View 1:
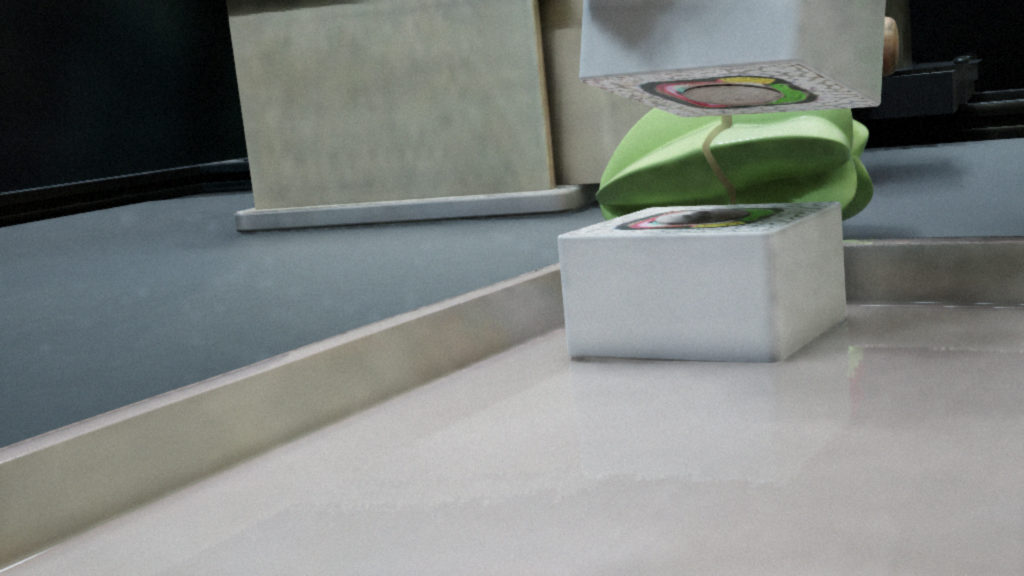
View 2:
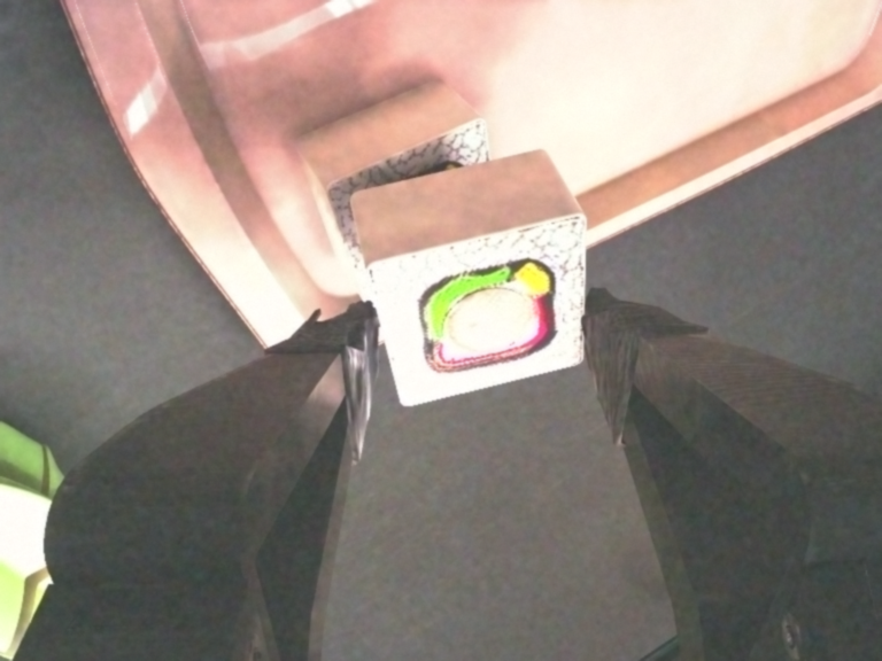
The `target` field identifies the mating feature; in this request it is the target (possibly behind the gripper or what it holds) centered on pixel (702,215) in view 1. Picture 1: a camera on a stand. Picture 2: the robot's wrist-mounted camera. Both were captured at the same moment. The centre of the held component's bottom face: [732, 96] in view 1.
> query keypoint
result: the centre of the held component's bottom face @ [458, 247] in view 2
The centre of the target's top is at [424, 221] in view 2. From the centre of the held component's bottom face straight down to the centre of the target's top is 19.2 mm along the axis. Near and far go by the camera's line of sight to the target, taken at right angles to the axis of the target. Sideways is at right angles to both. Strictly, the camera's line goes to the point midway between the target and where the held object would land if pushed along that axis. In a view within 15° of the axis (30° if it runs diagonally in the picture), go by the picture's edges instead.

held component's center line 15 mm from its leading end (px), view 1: [736, 5]
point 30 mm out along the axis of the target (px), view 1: [689, 33]
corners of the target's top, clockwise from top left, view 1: [551, 233], [648, 204], [845, 197], [770, 228]
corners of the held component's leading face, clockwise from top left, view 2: [347, 190], [547, 144], [550, 294], [384, 335]
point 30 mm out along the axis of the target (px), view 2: [490, 303]
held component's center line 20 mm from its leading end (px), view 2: [484, 316]
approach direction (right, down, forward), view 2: [-0.44, -0.62, 0.65]
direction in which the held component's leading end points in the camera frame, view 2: [-0.21, -0.69, 0.69]
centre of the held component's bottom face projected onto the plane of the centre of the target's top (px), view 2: [418, 197]
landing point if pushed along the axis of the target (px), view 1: [739, 213]
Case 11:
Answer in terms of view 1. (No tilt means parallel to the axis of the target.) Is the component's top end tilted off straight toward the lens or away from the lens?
Away from the lens, 11.8 degrees.
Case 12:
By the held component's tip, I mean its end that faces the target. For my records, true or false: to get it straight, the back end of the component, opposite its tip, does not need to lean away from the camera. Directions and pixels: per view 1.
True
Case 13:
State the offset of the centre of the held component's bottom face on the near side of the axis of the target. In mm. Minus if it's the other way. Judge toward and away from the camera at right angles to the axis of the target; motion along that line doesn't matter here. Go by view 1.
2.4
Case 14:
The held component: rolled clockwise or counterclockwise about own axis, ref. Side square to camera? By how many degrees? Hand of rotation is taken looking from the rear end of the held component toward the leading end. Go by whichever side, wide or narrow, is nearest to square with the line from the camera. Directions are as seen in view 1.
clockwise, 25.6°
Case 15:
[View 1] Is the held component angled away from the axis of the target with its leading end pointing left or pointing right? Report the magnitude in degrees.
left, 6.7°
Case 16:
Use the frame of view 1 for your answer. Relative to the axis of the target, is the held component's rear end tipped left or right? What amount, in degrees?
right, 6.7°
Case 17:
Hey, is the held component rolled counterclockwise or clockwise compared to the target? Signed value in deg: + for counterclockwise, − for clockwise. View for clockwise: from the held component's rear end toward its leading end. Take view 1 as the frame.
-3.3
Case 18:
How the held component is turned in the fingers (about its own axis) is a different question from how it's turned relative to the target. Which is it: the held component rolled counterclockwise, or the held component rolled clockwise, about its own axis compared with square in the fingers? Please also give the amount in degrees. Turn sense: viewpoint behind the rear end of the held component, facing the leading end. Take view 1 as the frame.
counterclockwise, 6.2°
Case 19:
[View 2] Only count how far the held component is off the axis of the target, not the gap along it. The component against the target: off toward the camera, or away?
toward the camera
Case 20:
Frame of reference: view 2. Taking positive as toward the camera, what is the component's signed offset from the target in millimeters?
+6.3 mm
